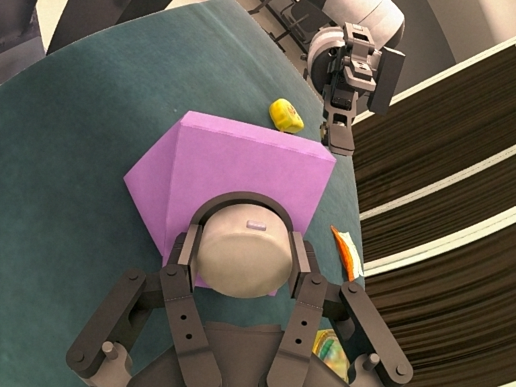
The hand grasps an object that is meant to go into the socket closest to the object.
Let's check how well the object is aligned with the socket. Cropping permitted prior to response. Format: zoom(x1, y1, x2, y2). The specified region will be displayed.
zoom(190, 180, 350, 340)
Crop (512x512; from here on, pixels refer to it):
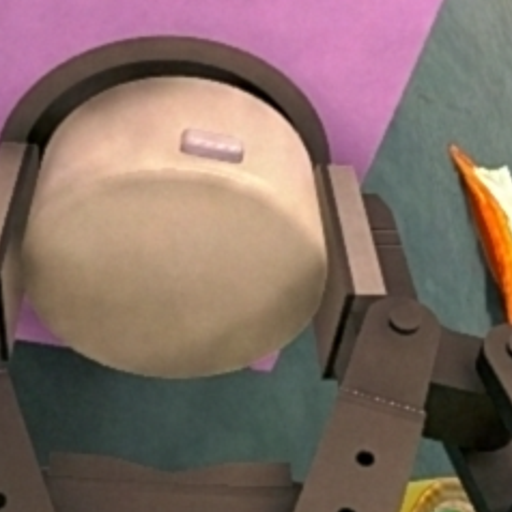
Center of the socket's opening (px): [163, 185]
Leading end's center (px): [176, 191]
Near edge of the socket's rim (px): [153, 59]
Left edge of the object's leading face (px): [41, 193]
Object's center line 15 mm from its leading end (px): [174, 243]
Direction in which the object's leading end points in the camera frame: [-0.02, -0.50, 0.87]
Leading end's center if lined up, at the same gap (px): [163, 195]
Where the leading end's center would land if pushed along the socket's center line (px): [175, 180]
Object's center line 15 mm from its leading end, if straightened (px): [180, 242]

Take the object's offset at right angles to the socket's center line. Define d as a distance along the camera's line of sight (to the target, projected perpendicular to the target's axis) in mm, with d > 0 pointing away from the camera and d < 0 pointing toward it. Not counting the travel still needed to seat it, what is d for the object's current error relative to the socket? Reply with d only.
-0.8

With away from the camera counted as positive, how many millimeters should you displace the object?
0.8 mm

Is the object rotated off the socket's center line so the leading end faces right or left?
Right

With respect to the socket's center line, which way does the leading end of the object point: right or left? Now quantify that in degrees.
4.3° right

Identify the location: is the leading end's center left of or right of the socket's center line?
Right

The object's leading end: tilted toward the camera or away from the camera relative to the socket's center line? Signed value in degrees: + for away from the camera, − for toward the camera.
-0.6

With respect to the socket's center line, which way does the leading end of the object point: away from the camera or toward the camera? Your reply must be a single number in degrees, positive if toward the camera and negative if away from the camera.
0.6
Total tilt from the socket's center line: 4.3°
